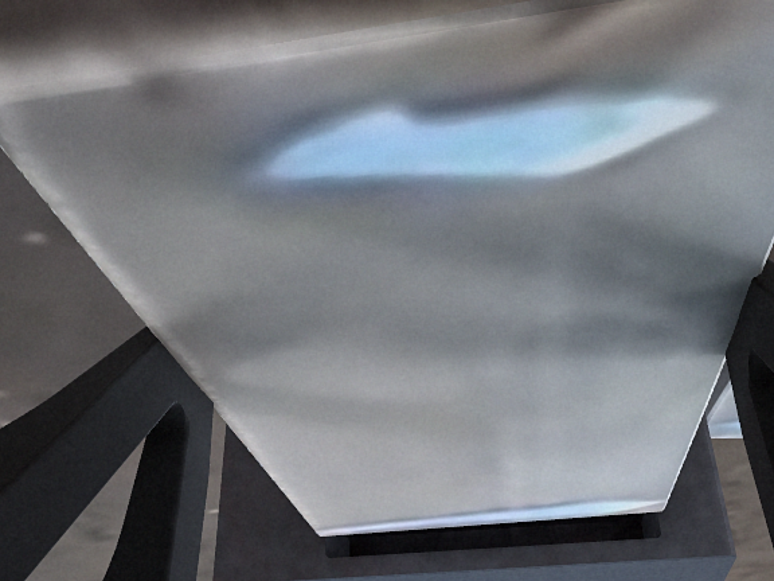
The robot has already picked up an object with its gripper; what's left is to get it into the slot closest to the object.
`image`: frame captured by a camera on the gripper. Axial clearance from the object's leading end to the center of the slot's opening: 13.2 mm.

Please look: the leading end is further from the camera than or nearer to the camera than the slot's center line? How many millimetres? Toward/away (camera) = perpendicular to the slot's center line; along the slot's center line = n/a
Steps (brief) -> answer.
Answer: Leading end at (482, 494), slot at (487, 516)
Gap along the axis ≈ 13.2 mm
Pushed straight in, it lands at (486, 514)
Its miss has a component of 2.0 px further from the camera
Scale that way ≈ 4.0 px/mm
Offset = 2.0 / 4.0 = 0.5 mm
So: 0.5 mm further
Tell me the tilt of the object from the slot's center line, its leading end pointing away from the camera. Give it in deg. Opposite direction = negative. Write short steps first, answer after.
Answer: Leading end at (482, 494)
50 mm back along its center line: (464, 415)
If it were straight, that would be at (464, 393)
The difference has a component of 20.6 px nearer to the camera
At about 4.9 px/mm, that's 20.6 / 4.9 = 4.2 mm
Its back end leans asin(4.2 / 50) = 5° that way, so its leading end points further from the camera
So: +5
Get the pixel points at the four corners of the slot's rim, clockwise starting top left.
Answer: (326, 497), (650, 474), (661, 537), (325, 558)
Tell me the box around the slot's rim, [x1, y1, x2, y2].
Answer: [325, 474, 661, 558]
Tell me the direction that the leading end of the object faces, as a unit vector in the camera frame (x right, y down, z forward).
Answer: [0.17, 0.45, 0.88]
